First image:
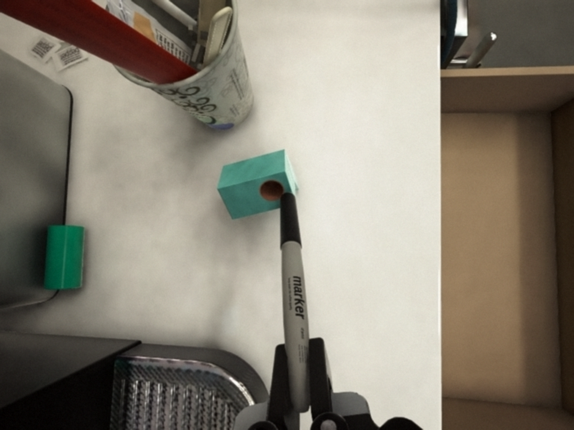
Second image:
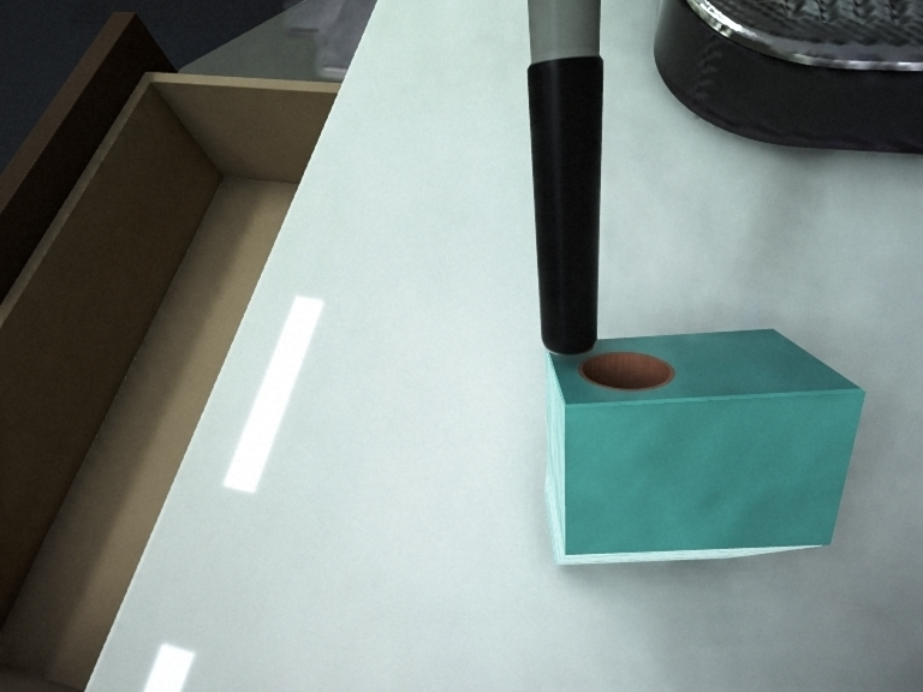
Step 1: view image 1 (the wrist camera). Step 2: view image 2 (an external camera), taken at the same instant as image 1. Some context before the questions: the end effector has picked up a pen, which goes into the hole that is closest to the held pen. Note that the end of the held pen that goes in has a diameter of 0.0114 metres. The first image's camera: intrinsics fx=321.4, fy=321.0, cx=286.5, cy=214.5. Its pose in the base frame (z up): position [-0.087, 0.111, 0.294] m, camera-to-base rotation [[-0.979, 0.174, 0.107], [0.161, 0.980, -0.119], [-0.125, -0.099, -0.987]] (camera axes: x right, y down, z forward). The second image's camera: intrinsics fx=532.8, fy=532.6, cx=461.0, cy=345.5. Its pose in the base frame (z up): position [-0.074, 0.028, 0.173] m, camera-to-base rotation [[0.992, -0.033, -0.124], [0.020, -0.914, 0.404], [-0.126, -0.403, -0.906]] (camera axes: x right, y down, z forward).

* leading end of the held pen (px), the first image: [287, 196]
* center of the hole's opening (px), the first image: [271, 190]
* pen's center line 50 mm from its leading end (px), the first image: [291, 246]
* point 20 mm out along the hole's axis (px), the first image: [271, 207]
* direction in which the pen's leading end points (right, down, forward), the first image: [-0.04, -0.62, 0.79]
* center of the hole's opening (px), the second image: [625, 369]
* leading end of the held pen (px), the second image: [569, 351]
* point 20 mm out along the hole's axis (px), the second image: [629, 266]
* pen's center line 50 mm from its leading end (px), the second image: [564, 76]
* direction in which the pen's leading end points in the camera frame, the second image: [0.09, 0.93, 0.36]
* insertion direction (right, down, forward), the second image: [0.08, 0.92, 0.38]
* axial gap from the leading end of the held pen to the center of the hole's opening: 1.5 mm
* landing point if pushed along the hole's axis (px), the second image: [569, 357]
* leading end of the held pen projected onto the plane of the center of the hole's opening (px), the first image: [287, 195]

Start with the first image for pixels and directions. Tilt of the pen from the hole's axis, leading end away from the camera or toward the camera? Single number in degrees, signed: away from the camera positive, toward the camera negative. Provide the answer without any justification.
-1

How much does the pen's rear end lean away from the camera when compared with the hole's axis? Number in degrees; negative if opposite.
+1

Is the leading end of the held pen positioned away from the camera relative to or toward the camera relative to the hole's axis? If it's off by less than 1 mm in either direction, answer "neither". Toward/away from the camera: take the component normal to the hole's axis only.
away

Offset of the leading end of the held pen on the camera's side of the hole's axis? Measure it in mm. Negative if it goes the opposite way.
-4.2

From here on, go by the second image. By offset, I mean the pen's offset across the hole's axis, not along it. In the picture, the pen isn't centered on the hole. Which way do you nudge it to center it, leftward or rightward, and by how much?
Rightward, 10.7 mm

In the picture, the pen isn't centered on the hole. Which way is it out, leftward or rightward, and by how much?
Leftward, 10.7 mm
